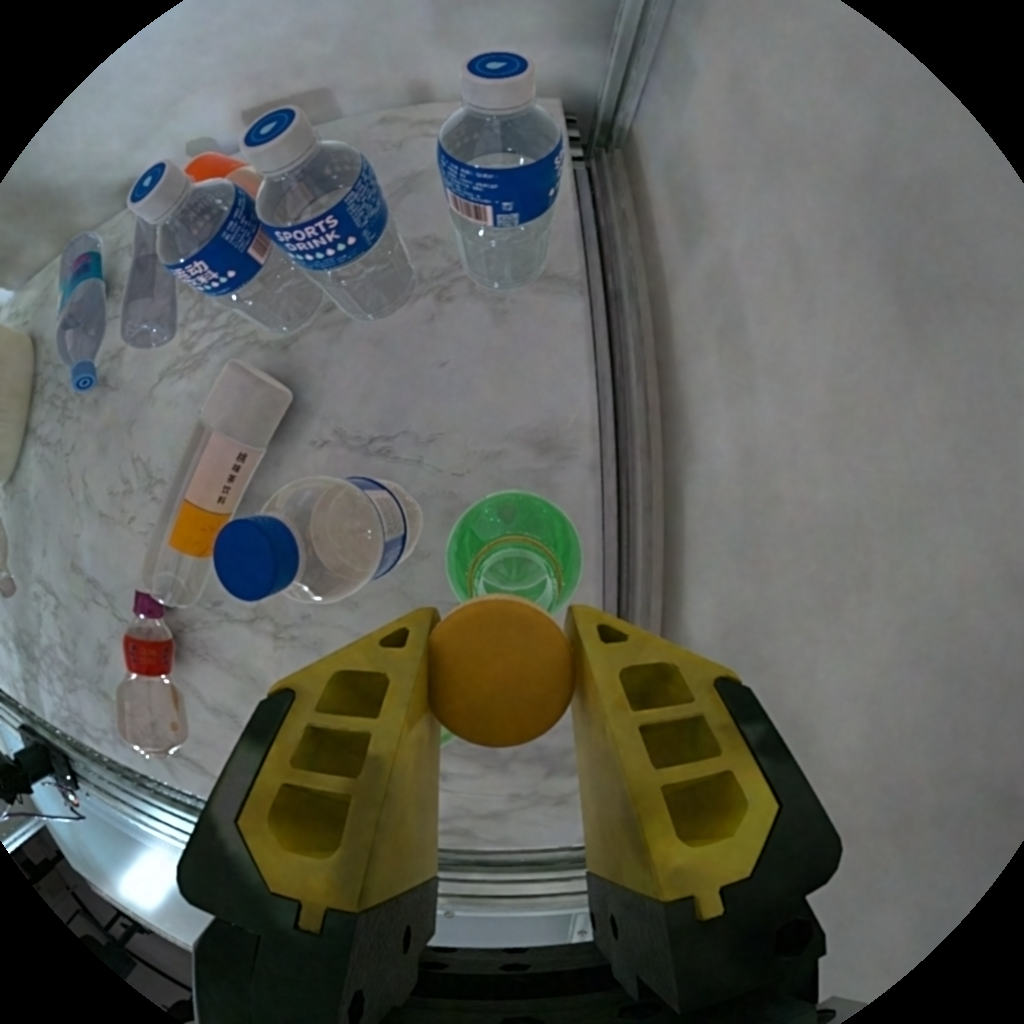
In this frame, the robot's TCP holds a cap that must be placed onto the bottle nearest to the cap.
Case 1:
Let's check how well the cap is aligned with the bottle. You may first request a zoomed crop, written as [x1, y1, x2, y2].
[350, 500, 630, 780]
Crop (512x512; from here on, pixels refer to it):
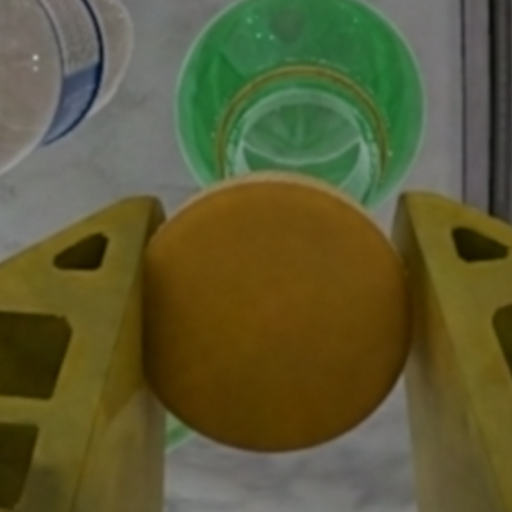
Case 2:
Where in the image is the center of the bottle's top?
(302, 169)
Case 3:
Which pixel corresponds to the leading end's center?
(272, 298)
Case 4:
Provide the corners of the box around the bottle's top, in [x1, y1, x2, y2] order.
[224, 93, 380, 242]
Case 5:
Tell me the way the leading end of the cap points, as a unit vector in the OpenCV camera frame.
[-0.01, 0.14, 0.99]
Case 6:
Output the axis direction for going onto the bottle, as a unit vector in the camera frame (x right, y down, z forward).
[0.00, -0.05, 1.00]
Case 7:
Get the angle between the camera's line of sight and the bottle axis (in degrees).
14.2
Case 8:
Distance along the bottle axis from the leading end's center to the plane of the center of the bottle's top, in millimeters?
Hard to tell when looking along the axis: roughly 33 to 46 mm. A side view would help.
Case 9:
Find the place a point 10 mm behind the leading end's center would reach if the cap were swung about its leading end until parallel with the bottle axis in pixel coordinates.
(269, 336)
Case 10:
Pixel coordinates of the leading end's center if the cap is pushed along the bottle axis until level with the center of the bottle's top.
(279, 206)
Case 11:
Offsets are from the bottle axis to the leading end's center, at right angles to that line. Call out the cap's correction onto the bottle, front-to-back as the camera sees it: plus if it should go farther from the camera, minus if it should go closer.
-6.3 mm
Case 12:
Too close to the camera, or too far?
Too far.
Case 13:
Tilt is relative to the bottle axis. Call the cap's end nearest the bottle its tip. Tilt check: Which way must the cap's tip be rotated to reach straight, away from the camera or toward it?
The tip must be rotated 11.1° toward the camera.
